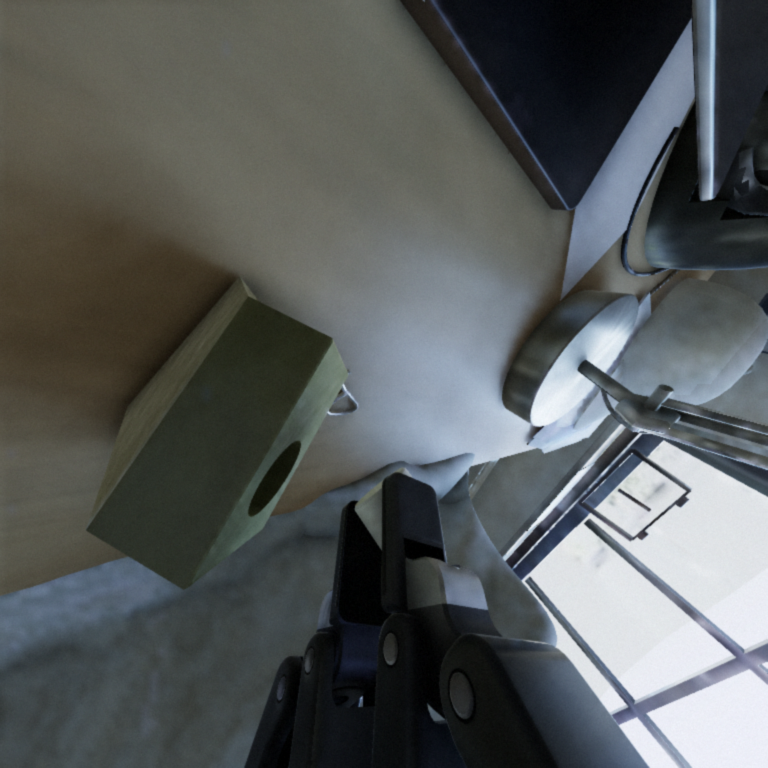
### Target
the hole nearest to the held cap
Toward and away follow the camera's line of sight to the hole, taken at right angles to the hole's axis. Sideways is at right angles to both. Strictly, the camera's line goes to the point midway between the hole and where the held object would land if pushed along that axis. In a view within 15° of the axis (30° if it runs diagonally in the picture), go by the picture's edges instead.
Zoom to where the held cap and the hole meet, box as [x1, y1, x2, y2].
[180, 310, 430, 560]
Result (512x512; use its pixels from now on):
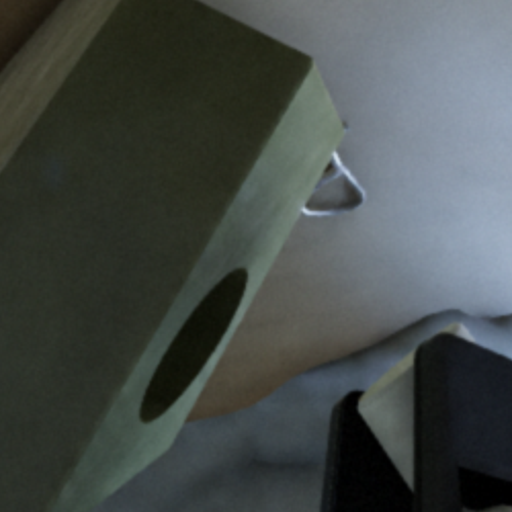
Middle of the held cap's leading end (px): (408, 360)
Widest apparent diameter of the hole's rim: 185 px
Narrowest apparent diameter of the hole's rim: 41 px
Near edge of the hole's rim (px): (175, 335)
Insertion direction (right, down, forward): [-0.89, -0.45, 0.07]
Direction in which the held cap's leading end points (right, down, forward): [-0.60, -0.77, 0.20]
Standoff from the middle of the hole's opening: 38 mm
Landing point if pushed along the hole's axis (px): (242, 271)
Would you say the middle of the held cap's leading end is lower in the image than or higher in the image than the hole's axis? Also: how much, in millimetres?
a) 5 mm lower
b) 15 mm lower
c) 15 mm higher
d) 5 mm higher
c
